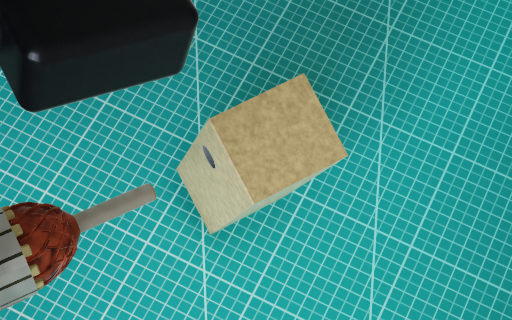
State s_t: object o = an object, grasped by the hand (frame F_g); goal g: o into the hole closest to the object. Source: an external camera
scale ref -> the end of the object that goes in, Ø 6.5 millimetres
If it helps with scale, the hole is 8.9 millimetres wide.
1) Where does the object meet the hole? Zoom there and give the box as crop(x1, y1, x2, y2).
crop(20, 40, 260, 280)
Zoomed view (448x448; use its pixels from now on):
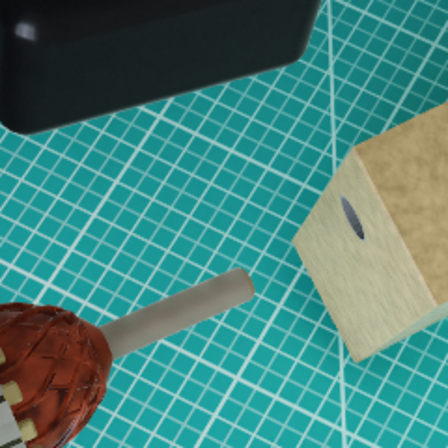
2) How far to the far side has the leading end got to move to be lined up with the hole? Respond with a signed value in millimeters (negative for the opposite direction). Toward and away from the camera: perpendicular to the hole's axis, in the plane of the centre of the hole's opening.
1.8
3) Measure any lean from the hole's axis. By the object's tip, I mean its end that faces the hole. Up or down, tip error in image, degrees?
Down 3°
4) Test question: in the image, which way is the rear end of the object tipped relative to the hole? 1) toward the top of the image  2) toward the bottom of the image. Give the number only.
1
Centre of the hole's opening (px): [352, 218]
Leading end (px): [249, 281]
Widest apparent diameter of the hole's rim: 48 px
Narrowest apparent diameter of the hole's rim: 10 px
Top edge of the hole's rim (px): [342, 196]
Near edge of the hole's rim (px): [357, 216]
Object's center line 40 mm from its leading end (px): [45, 370]
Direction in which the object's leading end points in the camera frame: [0.87, -0.38, 0.31]
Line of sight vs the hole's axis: 78°
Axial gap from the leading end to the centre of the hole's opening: 23.2 mm
